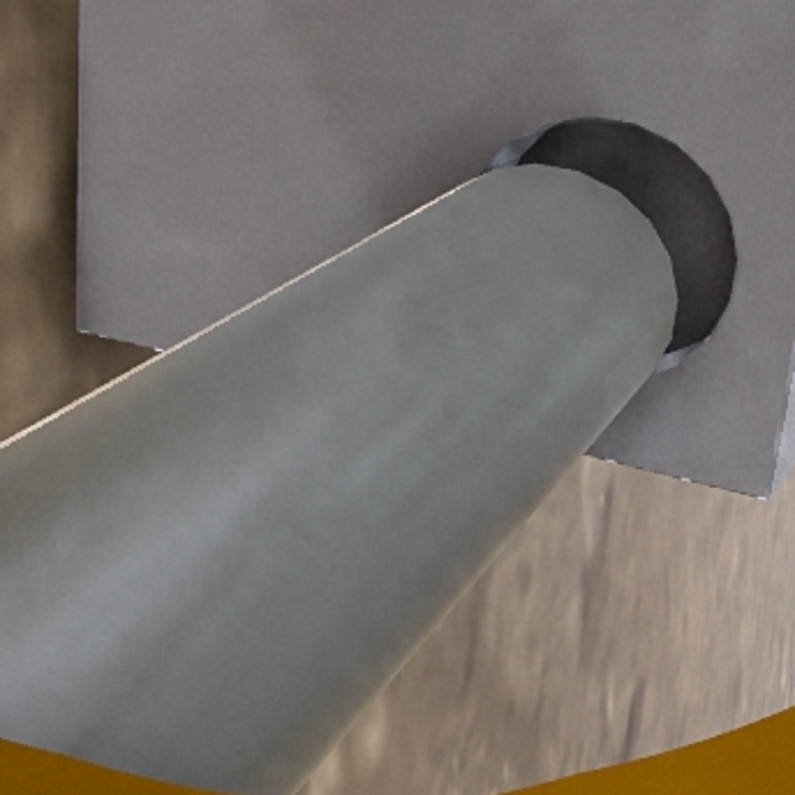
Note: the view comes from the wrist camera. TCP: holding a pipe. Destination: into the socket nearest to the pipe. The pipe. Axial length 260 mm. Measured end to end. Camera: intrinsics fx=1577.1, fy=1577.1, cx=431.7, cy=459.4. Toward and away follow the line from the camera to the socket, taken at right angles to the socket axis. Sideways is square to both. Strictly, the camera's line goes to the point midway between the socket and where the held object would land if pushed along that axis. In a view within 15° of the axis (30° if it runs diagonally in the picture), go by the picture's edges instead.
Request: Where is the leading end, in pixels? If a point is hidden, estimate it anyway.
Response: [544, 289]

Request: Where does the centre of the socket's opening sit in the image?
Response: [593, 253]

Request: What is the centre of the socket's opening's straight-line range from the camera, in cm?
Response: 15.5 cm

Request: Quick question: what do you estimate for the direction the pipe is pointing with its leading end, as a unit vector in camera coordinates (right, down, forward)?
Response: [0.38, -0.35, 0.86]

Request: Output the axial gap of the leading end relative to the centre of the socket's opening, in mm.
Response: 1.7

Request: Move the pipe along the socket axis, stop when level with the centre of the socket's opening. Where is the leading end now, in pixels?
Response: [550, 286]

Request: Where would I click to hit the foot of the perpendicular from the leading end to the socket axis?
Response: [587, 257]

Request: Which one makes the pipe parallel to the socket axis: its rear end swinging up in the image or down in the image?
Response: up

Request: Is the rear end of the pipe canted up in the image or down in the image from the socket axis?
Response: down

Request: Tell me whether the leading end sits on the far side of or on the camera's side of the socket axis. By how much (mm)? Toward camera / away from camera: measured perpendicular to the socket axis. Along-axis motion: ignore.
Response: 5.6 mm to the far side

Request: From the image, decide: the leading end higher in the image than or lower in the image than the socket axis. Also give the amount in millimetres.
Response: 0.6 mm lower
